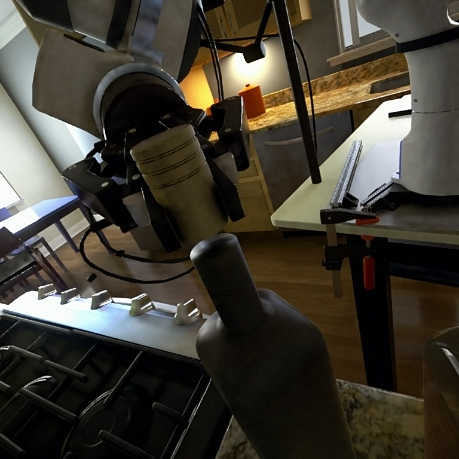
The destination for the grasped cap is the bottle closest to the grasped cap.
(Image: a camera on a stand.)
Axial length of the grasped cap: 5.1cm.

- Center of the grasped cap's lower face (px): (202, 227)
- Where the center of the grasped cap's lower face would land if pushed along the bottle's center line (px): (212, 248)
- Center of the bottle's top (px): (213, 247)
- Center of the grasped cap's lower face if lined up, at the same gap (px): (204, 226)
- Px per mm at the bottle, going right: 1.8
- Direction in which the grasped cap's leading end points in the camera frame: [0.34, 0.81, 0.48]
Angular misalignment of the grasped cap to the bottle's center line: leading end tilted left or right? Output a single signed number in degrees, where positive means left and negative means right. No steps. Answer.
-1
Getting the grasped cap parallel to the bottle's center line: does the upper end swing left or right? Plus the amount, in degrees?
1 degree right
